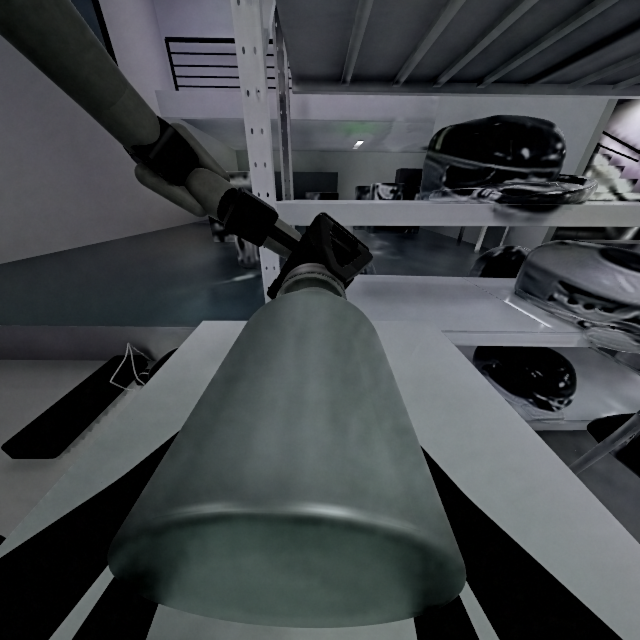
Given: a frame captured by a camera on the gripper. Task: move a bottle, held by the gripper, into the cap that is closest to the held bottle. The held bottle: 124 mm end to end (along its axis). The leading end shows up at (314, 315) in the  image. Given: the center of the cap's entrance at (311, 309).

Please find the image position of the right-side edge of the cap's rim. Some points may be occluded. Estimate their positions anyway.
(344, 312)

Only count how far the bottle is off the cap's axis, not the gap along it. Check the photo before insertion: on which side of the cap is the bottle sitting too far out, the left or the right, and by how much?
The right, 3 mm

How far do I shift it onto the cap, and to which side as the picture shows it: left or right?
3 mm to the left

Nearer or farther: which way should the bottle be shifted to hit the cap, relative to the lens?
Nearer

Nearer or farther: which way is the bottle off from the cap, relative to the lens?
Farther

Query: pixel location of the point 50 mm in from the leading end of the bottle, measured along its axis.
(309, 362)

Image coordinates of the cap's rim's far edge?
(308, 337)

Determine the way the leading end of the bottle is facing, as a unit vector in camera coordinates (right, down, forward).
[0.02, -0.48, 0.88]

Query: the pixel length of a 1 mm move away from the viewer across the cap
1.3

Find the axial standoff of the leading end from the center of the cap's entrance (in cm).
0.5 cm

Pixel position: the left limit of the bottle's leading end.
(283, 312)

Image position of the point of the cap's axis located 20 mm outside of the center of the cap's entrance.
(309, 323)

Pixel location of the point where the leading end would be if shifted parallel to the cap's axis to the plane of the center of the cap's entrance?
(314, 312)
